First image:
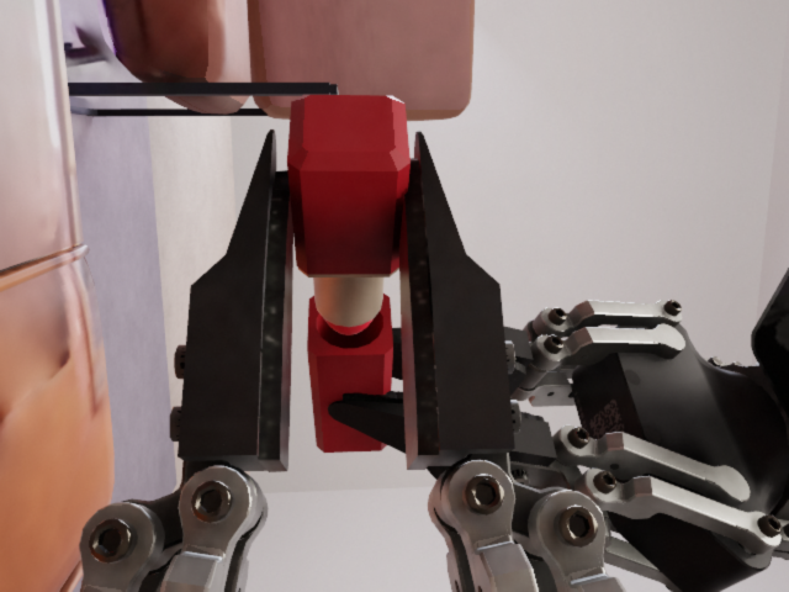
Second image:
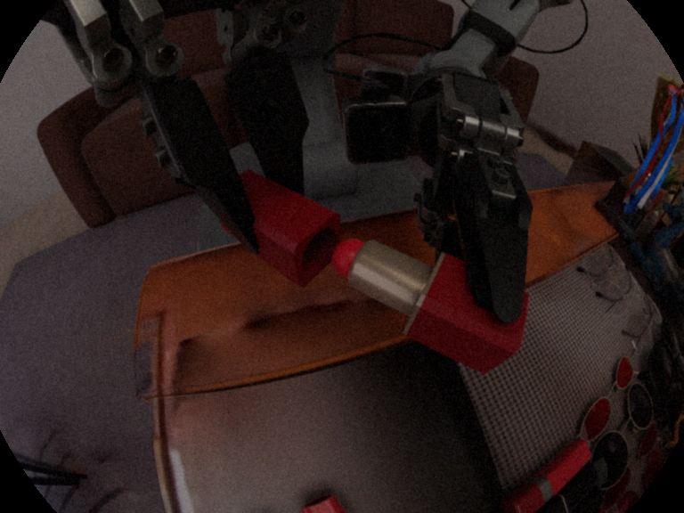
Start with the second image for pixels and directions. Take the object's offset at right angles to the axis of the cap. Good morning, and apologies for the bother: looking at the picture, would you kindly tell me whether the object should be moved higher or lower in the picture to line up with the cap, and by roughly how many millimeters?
Lower, by 3 mm
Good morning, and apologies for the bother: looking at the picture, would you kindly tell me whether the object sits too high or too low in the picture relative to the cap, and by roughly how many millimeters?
Too high, by 3 mm
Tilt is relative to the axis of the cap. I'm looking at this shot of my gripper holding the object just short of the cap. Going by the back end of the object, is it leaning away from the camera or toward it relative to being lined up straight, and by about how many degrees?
Away from the camera, 2°
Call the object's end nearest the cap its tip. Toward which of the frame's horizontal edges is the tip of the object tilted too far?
Toward the bottom edge
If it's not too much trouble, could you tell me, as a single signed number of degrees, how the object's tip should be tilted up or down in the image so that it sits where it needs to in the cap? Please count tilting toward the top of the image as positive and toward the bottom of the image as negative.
+5°
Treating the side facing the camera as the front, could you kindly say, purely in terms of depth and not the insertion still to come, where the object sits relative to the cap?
Behind it
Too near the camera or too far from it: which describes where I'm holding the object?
Too far from it.
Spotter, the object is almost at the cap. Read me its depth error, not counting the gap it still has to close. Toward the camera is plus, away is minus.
-2 mm
